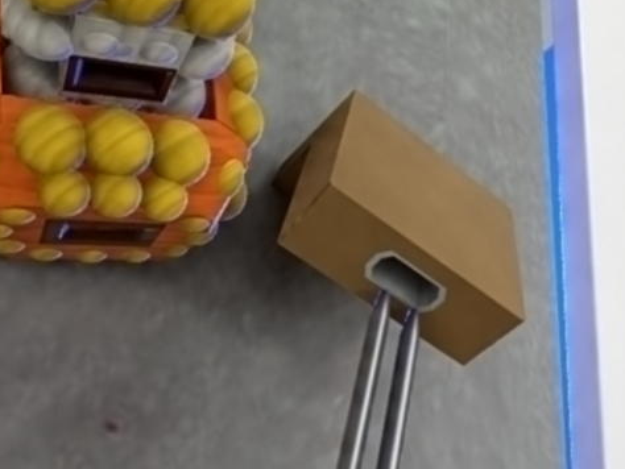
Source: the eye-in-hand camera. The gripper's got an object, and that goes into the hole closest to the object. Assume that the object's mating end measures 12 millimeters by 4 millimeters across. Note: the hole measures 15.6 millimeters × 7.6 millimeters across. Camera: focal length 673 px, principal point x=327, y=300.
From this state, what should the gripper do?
Swing the object's back end 4° right and 9° to the near side, pivoting on its leading end. Move the object 4.1 mm to the near side. Then slide it straight in.
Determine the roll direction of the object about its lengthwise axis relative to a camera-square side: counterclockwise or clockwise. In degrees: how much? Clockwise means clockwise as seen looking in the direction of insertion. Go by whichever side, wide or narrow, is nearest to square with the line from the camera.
31° clockwise
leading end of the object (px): x=399, y=300
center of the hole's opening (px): x=405, y=282
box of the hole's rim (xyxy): [371, 256, 439, 307]
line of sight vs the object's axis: 49°
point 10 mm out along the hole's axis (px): x=402, y=313
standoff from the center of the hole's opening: 1.3 mm
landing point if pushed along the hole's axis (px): x=400, y=297
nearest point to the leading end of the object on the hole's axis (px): x=405, y=286
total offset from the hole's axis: 4.2 mm
